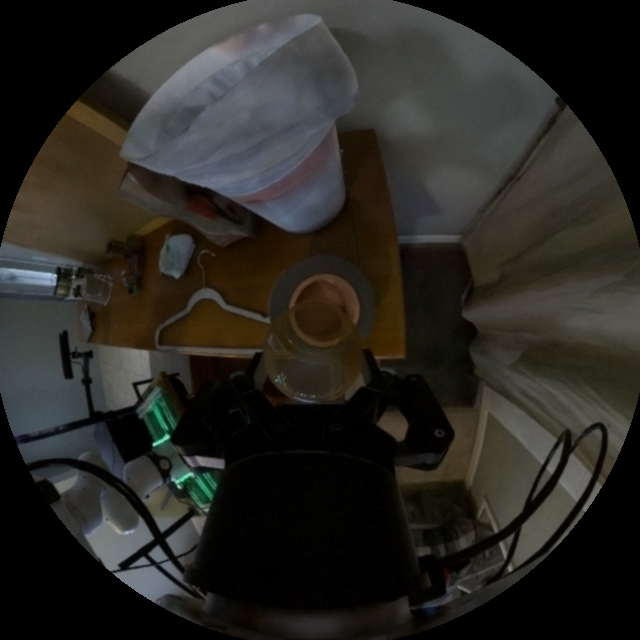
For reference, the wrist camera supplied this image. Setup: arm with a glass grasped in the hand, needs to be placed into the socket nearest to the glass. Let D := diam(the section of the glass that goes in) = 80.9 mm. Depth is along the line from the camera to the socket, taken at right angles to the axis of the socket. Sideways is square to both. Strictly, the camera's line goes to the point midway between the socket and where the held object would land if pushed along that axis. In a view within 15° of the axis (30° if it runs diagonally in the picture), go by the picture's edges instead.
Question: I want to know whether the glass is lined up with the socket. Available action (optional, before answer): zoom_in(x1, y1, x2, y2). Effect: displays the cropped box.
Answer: zoom_in(190, 200, 410, 420)
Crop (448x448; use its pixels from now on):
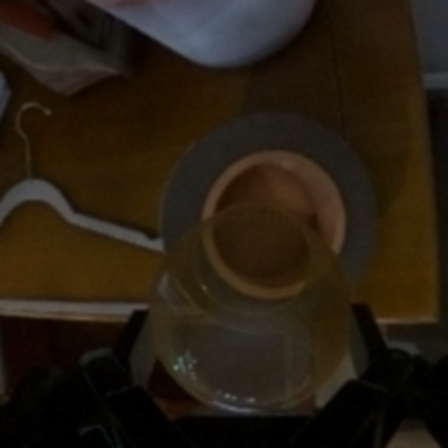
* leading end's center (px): (253,260)
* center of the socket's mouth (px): (276,225)
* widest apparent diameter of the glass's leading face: 120 px
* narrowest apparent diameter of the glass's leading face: 113 px
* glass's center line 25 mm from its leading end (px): (252,276)
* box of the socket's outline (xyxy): [212, 161, 336, 289]
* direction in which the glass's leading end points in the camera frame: [-0.01, -0.30, 0.95]
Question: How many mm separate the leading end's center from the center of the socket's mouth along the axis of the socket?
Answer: Can't tell exactly at this size: about 28 to 59 mm. A closer look would settle it.
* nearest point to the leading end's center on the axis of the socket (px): (292,231)
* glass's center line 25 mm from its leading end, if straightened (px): (263,268)
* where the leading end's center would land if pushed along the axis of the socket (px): (241,251)
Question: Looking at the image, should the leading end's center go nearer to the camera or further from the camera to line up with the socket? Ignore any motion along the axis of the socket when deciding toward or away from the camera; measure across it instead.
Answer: further
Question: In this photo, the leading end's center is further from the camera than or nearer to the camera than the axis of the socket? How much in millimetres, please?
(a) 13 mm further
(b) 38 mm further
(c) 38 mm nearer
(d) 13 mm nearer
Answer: d
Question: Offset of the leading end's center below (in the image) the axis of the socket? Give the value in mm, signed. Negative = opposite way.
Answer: 25
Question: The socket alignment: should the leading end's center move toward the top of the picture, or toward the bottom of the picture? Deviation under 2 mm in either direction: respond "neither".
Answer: up
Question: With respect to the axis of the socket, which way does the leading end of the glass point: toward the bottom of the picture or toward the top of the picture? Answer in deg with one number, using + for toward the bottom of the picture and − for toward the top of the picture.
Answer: -15
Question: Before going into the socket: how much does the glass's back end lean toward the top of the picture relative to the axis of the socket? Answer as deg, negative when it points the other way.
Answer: -15
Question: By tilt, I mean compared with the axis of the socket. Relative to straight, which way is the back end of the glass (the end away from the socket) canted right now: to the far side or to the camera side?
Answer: Camera side
